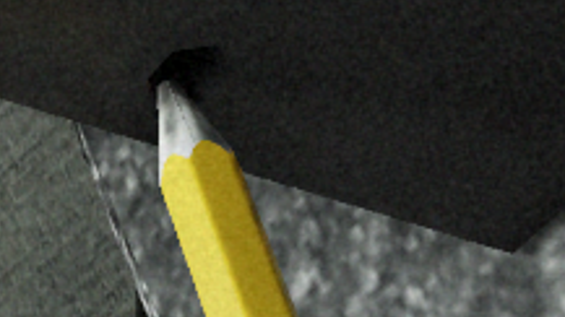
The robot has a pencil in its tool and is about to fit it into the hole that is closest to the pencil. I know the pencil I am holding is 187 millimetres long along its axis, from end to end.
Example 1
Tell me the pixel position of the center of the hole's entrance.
(188, 76)

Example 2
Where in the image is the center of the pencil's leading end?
(166, 83)

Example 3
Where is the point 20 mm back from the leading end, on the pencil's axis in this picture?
(229, 254)

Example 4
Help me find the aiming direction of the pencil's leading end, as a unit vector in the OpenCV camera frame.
[-0.23, -0.73, 0.64]

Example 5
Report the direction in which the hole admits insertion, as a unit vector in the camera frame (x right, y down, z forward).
[-0.30, -0.72, 0.63]

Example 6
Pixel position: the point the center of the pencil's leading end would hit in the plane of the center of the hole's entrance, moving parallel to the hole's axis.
(162, 74)

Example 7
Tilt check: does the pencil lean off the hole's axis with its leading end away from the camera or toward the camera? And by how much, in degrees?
Away, 1.4 degrees

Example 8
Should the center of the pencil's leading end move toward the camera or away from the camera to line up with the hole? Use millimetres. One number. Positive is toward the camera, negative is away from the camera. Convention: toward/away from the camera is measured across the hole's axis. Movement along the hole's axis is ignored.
-1.9

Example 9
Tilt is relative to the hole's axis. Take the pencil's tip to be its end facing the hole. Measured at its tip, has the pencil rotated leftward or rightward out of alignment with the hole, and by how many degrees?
Rightward, 3.7°

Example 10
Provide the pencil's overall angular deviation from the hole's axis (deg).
3.9 degrees
